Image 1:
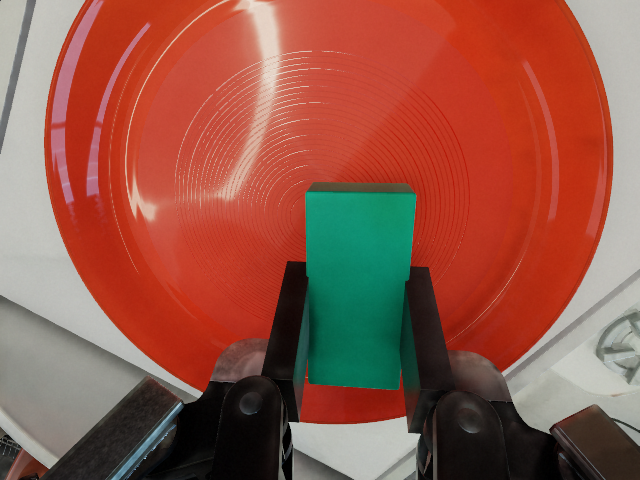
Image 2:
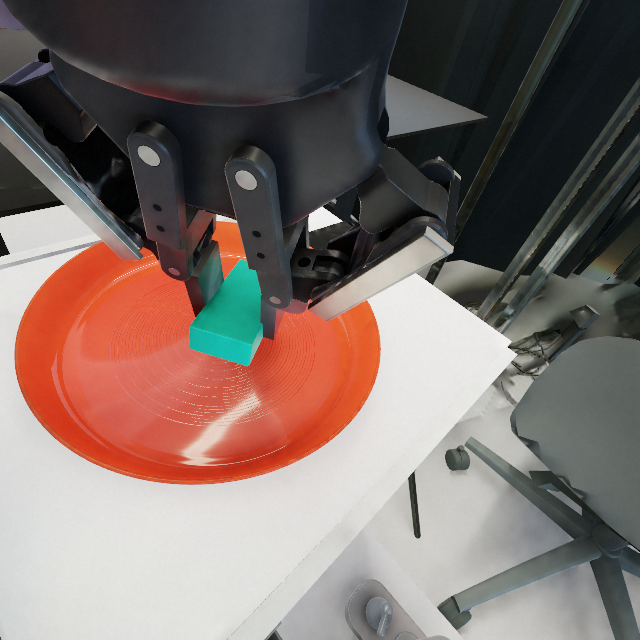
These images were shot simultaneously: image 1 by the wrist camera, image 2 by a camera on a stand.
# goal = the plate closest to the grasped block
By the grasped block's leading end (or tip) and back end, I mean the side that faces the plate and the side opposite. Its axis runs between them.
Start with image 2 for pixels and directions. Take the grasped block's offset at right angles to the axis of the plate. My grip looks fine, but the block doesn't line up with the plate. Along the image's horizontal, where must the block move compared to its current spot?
To the left of it.
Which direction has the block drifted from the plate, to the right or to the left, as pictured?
It has drifted to the right.
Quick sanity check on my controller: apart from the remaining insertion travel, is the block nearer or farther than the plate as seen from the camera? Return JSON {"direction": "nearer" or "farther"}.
{"direction": "nearer"}
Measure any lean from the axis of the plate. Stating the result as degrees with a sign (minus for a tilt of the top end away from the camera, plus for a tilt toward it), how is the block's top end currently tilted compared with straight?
-5°
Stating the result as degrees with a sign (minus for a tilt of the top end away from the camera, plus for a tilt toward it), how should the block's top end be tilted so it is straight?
+5°
